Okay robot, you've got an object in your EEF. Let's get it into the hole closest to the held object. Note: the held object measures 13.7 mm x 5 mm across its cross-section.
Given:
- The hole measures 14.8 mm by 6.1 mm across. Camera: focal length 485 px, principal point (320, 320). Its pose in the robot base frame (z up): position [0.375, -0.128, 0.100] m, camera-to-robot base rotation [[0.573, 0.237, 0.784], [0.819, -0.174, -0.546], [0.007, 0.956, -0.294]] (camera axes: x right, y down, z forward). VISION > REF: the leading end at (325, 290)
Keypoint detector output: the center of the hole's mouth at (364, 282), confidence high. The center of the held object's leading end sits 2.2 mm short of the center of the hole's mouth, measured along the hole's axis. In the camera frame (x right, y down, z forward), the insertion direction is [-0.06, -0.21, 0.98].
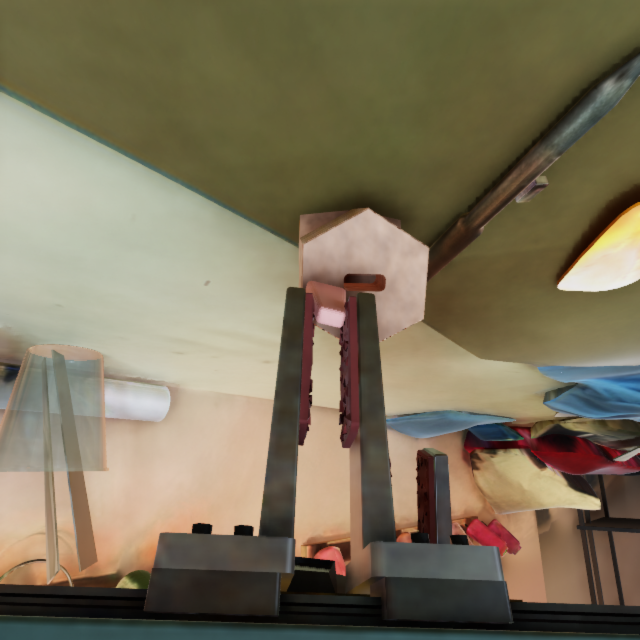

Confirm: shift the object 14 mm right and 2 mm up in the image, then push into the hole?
Not yet. Swing the object's tail end 4 deg up in the image, pivoting on its leading end. Turn it 13 deg counterclockwise, as seen from its tail end. Then make that move, and push it straight in.

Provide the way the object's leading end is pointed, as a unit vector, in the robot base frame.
[0.66, -0.50, -0.56]

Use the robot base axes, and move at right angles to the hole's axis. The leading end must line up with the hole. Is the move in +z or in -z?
-z

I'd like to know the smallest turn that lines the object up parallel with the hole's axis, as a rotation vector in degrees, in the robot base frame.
[-3, -3, -1]

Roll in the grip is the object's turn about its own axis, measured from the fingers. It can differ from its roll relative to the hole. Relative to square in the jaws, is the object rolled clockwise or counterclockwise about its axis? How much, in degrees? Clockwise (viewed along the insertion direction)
clockwise, 9 deg
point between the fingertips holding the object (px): (327, 309)
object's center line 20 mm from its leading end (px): (328, 305)
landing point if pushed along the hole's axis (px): (325, 289)
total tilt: 5 deg
